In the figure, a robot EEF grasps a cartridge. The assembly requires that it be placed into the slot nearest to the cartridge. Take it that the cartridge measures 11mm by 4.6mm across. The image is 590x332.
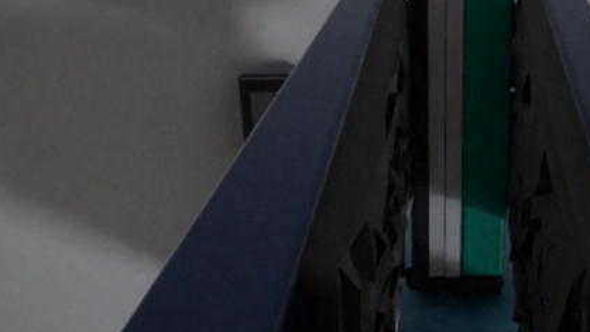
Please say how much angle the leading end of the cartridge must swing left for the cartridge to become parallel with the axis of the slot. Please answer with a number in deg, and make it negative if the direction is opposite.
0
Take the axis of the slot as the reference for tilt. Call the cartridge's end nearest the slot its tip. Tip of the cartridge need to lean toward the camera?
Yes
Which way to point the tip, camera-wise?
Toward the camera.
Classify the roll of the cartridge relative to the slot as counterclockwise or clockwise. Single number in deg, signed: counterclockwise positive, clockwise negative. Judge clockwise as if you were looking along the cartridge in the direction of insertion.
-2
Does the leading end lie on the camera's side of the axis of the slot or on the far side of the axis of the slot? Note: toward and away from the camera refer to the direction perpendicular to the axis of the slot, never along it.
Camera's side
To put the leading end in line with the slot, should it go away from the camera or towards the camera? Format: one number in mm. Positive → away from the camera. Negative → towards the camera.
2
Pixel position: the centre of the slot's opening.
(454, 278)
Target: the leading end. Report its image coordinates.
(457, 285)
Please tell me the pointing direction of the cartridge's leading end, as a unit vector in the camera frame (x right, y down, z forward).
[0.02, 0.92, 0.38]
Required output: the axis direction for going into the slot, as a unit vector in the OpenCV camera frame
[0.01, 0.94, 0.35]
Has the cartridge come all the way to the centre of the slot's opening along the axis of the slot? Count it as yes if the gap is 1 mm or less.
Yes
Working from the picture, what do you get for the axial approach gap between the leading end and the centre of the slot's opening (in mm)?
0 mm
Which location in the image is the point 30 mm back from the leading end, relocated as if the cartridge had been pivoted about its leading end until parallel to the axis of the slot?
(462, 39)
